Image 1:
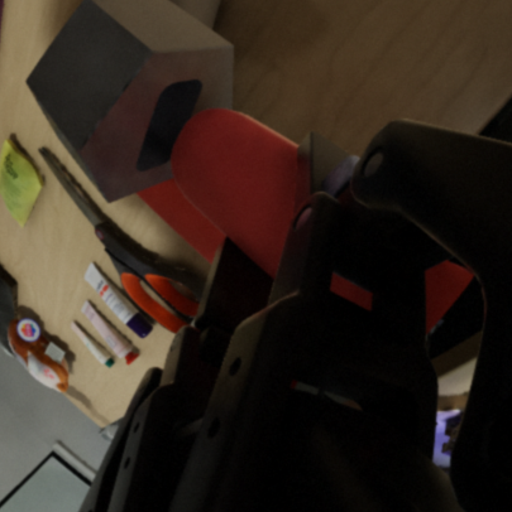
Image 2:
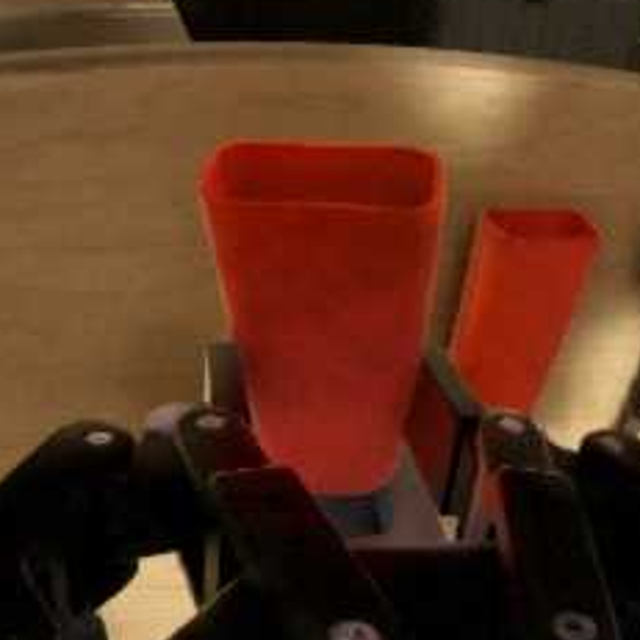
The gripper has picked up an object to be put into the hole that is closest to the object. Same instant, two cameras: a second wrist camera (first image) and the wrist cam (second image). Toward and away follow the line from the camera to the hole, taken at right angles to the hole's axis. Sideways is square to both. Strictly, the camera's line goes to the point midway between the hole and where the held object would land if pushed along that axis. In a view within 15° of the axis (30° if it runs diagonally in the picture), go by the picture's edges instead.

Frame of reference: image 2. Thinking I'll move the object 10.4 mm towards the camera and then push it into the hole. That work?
No. Tilt the object's back end 6° right, pivoting on its leading end. Roll it 20° counterclockwise, as seen from its back end. Then make that move, and slide it straight in.
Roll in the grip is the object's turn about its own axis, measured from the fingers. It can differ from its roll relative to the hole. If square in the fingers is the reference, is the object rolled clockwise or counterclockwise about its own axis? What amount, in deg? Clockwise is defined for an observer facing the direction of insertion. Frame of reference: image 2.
Clockwise, 11°
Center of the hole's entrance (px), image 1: [168, 127]
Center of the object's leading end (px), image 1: [188, 135]
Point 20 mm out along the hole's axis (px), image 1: [205, 163]
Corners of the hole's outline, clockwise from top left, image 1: [162, 84], [206, 77], [172, 160], [132, 175]
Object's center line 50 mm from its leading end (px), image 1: [296, 216]
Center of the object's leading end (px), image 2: [331, 473]
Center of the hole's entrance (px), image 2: [324, 510]
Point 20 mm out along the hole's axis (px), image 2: [331, 475]
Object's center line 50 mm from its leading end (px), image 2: [330, 365]
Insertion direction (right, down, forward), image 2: [0.08, 0.57, 0.82]
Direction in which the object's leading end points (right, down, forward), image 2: [0.18, 0.57, 0.80]
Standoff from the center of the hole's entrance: 2.7 mm
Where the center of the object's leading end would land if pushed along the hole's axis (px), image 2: [330, 478]
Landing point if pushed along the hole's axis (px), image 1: [183, 130]
